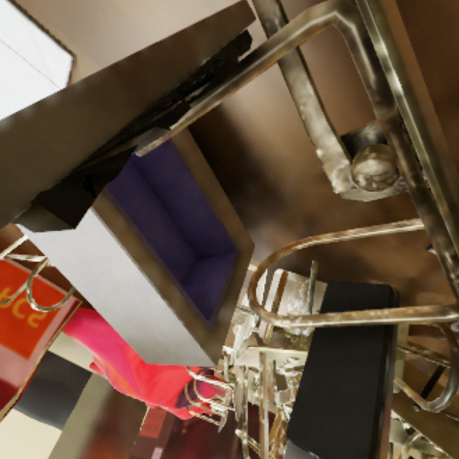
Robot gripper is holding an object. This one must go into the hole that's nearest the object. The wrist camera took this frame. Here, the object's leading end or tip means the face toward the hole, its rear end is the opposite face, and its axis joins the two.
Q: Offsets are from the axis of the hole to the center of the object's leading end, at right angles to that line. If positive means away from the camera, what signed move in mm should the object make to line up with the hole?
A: +10.6 mm
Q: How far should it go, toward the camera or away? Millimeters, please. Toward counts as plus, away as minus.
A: -10.6 mm
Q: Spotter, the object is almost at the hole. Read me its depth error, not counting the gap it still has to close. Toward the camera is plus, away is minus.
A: +10.6 mm
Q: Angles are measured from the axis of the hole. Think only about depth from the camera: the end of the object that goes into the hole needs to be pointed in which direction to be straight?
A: Toward the camera
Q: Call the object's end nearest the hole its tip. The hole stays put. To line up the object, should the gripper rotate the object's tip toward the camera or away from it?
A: Rotate the tip 12° toward the camera.
